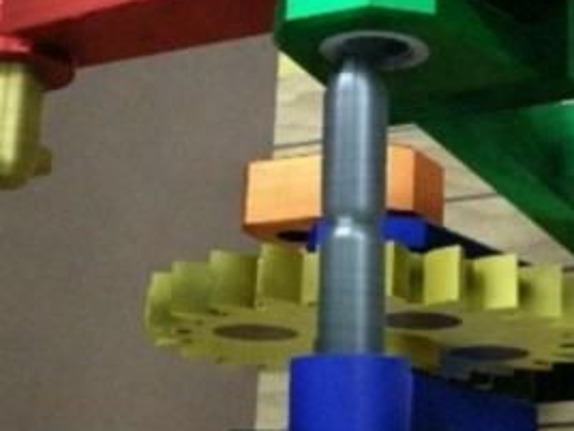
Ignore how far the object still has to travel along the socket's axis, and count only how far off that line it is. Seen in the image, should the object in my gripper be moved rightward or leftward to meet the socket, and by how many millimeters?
Rightward, 2 mm
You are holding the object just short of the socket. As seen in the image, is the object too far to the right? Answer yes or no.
No
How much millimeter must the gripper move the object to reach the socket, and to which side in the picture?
2 mm to the right
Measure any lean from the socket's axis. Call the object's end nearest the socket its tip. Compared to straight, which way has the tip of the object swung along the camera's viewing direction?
Toward the camera
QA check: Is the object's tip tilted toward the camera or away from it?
The tip is tilted 5.8° toward the camera.
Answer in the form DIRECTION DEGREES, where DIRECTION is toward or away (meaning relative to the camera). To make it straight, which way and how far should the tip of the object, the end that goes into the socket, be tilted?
away 5.8
